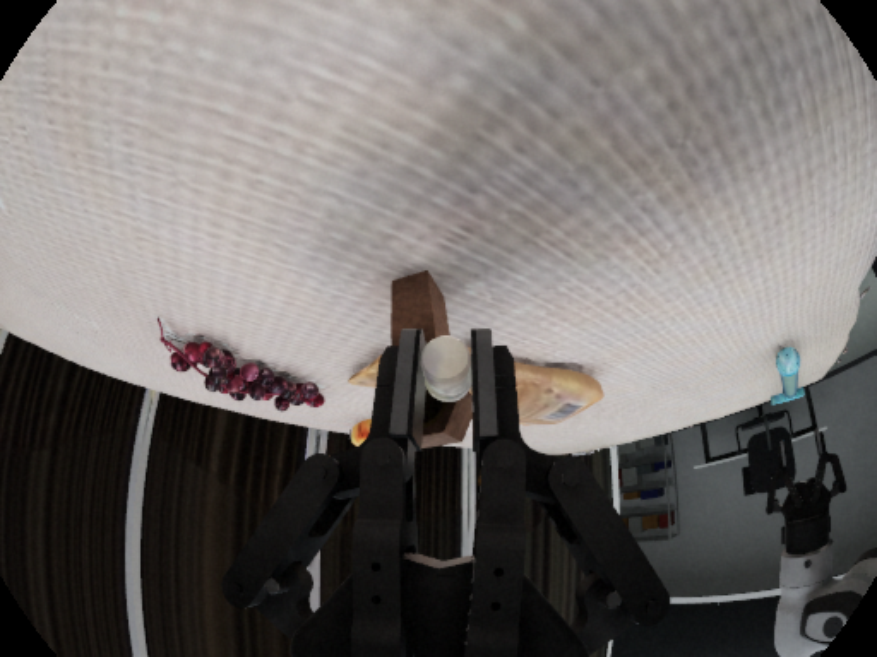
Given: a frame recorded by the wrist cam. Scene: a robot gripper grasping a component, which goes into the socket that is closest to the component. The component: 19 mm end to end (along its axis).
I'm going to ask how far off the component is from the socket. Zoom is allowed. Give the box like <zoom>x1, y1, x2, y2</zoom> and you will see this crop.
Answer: <zoom>340, 290, 540, 490</zoom>
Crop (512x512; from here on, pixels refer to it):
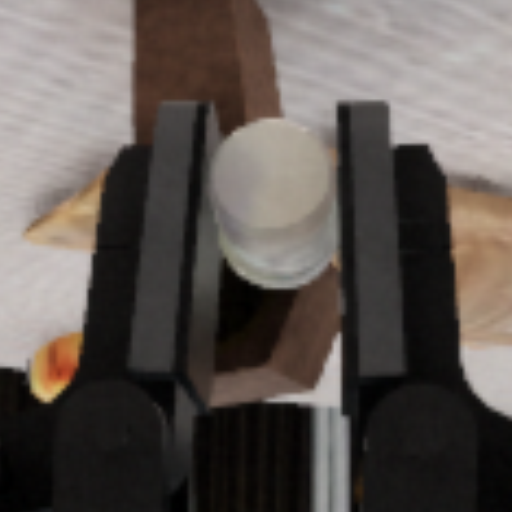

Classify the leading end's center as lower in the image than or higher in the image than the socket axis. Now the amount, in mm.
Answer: higher, 4.1 mm

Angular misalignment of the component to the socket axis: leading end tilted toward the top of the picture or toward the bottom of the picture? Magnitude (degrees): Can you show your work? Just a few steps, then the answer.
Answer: Leading end at (279, 230)
10 mm back along its center line: (275, 201)
If it were straight, that would be at (256, 208)
The difference has a component of 5.1 px toward the top of the picture
At about 6.97 px/mm, that's 5.1 / 6.97 = 0.7 mm
Its tail end leans asin(0.7 / 10) = 4° that way, so its leading end points toward the bottom of the picture
Final answer: down, 4 degrees

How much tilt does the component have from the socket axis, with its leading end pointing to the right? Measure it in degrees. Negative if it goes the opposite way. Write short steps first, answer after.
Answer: Leading end at (279, 230)
10 mm back along its center line: (275, 201)
If it were straight, that would be at (256, 208)
The difference has a component of 18.1 px to the right
At about 7.14 px/mm, that's 18.1 / 7.14 = 2.5 mm
Its tail end leans asin(2.5 / 10) = 14° that way, so its leading end points to the left
Final answer: -14

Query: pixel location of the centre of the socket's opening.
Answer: (200, 274)

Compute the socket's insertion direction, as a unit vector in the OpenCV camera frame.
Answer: [0.33, 0.43, 0.84]

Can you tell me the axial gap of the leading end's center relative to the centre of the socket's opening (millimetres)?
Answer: 4.4 mm

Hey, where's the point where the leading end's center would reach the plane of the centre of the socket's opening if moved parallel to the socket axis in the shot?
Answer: (288, 239)
